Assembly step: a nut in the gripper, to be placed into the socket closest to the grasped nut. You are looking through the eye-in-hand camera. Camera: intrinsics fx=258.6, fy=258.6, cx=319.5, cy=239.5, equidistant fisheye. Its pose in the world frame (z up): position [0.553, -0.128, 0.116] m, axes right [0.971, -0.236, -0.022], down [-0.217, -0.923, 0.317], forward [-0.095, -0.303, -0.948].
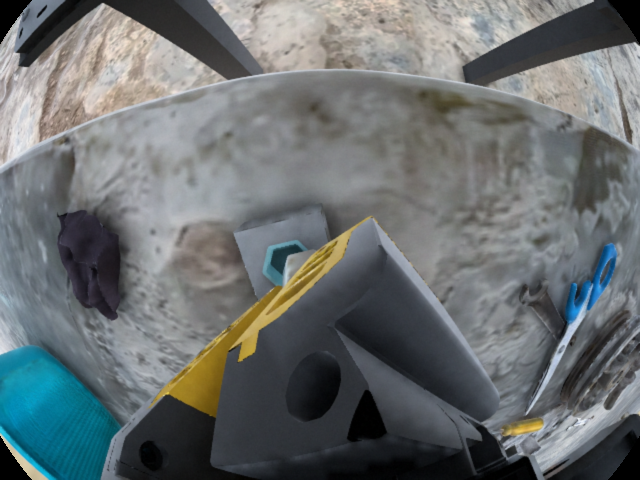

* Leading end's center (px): [306, 268]
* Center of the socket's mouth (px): [289, 267]
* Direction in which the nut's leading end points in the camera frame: [-0.10, -0.58, 0.81]
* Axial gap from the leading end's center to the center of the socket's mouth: 5.2 mm
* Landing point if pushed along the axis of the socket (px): [307, 263]
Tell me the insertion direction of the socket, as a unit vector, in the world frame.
[0.00, 0.00, -1.00]
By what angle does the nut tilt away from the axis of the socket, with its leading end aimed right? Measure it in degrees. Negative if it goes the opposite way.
-10.7
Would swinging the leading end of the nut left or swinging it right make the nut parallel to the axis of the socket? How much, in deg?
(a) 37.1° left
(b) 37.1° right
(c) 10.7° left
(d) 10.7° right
d
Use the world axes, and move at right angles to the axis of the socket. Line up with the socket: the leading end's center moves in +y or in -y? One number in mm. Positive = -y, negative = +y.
0.0
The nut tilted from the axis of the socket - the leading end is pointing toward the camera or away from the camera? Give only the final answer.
Toward
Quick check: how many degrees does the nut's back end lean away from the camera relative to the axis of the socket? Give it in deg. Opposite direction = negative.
14.9
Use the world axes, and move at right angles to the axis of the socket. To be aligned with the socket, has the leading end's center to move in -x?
Yes
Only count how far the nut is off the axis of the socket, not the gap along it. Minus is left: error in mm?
6.7 mm
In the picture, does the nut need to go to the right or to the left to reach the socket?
It needs to go to the left.
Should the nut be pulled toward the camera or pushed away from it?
pushed
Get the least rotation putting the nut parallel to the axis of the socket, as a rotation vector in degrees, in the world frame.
[-18, -3, 0]
